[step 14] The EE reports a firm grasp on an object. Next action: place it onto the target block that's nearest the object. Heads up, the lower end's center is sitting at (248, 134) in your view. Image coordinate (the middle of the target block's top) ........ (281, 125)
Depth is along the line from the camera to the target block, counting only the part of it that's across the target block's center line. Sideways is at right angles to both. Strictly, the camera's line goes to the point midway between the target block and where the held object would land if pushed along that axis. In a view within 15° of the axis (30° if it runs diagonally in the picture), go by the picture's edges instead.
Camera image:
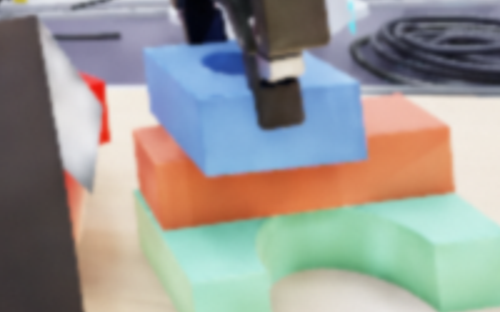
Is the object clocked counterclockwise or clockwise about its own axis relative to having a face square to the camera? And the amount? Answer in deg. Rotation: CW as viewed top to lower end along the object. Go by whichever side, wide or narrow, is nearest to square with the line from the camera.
23 degrees counterclockwise
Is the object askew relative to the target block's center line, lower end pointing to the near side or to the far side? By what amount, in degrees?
5 degrees to the near side
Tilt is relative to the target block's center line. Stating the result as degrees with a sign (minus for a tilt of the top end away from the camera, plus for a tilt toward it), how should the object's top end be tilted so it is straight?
+5°
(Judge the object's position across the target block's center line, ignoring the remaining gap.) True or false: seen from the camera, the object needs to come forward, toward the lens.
False
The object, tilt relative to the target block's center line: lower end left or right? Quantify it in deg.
0 degrees
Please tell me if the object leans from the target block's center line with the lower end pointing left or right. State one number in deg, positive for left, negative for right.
0
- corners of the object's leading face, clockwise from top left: (149, 112), (282, 98), (369, 161), (206, 177)
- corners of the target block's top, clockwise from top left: (129, 127), (398, 90), (451, 124), (154, 164)
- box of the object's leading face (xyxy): [149, 98, 369, 177]
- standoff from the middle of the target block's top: 5.0 mm
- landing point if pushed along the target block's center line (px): (249, 143)
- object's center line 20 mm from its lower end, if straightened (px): (244, 98)
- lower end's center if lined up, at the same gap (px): (280, 117)
